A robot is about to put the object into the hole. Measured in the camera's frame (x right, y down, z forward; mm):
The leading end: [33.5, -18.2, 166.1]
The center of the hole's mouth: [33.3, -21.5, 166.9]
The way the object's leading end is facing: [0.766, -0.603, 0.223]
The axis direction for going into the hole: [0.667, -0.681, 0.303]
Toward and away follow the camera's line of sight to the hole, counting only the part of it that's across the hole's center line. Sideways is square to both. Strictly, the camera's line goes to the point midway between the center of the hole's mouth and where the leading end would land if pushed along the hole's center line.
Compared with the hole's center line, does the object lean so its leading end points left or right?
Right

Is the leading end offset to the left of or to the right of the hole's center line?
Right

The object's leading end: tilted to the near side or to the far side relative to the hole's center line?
Near side
